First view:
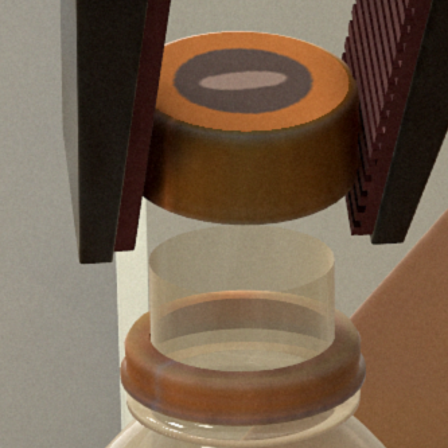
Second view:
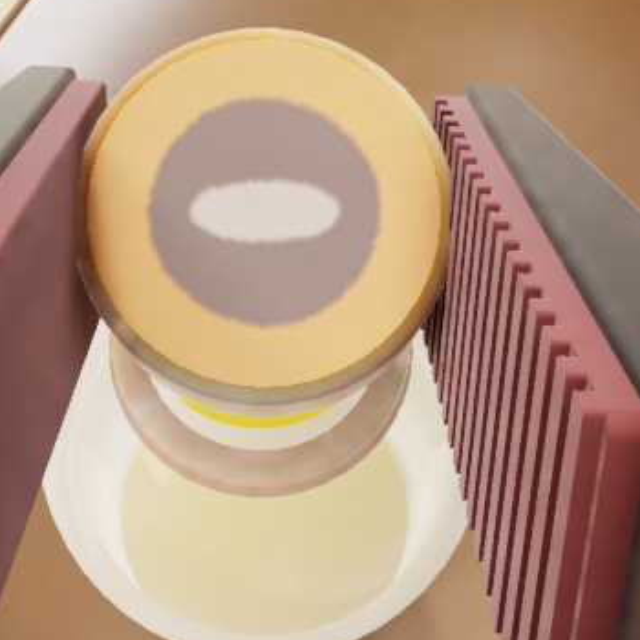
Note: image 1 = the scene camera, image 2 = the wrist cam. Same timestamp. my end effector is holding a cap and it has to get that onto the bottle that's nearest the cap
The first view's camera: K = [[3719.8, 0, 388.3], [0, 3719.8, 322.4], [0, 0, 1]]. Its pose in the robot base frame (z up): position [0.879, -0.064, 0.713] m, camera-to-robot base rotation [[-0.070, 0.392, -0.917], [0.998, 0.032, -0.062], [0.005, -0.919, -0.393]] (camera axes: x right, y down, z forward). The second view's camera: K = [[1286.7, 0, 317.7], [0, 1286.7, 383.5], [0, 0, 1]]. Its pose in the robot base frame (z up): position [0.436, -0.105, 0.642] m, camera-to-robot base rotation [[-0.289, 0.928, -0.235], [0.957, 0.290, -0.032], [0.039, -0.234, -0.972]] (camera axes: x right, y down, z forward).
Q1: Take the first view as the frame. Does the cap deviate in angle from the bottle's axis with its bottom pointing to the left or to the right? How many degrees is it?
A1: left, 2°

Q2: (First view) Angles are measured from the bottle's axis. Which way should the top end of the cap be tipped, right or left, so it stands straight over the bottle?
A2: It should be tipped left.

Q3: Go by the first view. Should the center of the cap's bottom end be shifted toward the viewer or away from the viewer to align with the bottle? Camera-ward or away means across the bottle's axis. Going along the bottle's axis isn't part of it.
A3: toward

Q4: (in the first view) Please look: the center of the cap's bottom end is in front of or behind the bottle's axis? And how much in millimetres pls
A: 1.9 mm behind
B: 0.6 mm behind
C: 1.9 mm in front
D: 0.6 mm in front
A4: A

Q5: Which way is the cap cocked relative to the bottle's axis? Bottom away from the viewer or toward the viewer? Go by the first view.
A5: away
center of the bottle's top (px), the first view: (242, 333)
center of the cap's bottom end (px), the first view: (241, 167)
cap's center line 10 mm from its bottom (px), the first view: (242, 104)
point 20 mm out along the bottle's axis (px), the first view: (241, 201)
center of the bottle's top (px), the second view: (261, 334)
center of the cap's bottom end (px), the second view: (265, 243)
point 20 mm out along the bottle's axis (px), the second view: (260, 277)
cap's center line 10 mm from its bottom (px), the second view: (265, 220)
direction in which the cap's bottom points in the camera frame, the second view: [-0.04, 0.09, 1.00]
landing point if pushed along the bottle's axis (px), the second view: (265, 317)
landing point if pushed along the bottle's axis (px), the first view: (243, 328)

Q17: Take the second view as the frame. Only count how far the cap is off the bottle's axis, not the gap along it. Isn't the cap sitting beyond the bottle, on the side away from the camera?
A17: Yes

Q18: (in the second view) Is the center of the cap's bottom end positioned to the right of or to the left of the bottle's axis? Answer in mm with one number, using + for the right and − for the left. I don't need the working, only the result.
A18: 0.5

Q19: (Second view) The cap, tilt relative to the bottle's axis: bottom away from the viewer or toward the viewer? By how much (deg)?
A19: away, 9°

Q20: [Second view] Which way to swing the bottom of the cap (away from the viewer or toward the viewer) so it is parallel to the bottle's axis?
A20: toward
